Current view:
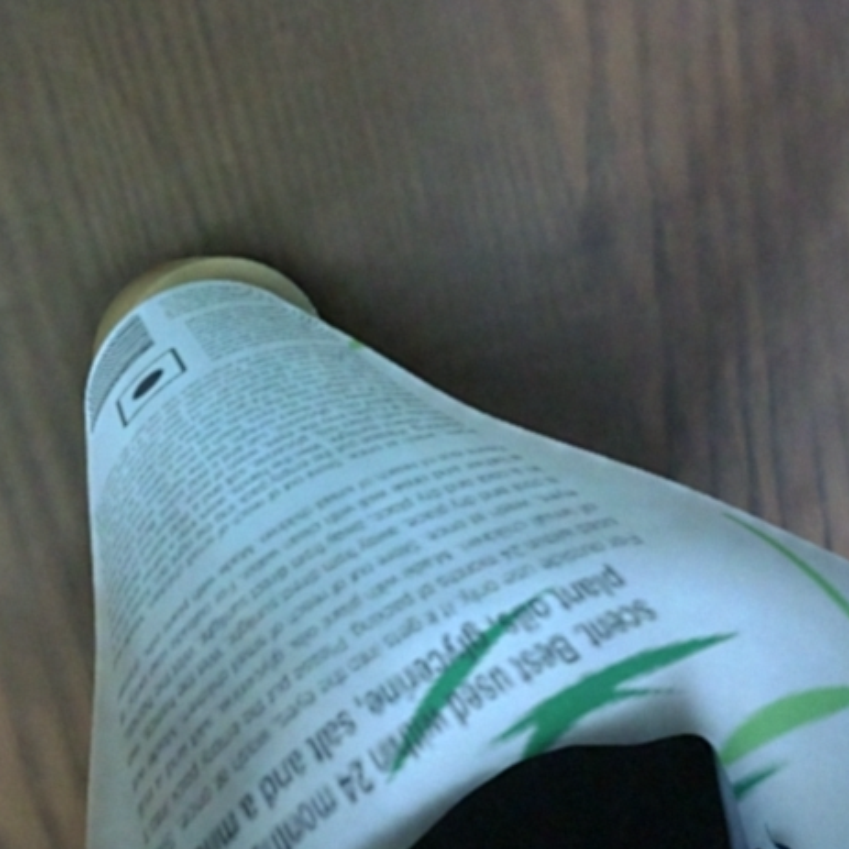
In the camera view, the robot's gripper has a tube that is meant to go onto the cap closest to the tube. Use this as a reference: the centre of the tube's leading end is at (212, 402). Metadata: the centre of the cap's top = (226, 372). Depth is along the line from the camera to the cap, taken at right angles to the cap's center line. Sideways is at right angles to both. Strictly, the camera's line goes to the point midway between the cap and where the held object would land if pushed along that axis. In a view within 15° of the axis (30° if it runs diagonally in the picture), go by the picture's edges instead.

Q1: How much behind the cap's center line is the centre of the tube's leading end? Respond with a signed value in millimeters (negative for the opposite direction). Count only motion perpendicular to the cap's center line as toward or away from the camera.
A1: -4
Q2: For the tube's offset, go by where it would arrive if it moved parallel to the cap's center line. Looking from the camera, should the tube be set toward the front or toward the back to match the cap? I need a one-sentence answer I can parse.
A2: It should be set toward the back.
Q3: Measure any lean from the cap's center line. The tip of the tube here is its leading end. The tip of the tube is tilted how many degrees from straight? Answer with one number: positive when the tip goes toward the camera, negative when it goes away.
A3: -5°
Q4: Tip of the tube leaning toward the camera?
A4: No
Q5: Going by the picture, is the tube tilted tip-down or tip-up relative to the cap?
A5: tip-up
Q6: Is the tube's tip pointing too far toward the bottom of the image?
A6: No
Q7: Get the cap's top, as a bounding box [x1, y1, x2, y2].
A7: [112, 256, 331, 482]
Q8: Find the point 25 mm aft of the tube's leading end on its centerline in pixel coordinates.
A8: (233, 438)
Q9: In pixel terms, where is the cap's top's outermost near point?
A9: (120, 328)
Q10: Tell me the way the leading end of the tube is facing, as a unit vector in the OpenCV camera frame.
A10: [-0.23, -0.26, 0.94]
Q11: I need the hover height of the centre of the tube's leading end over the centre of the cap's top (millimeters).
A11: 11
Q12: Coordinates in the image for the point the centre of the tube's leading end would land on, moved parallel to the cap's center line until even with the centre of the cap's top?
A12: (196, 395)
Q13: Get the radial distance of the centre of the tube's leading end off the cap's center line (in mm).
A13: 8
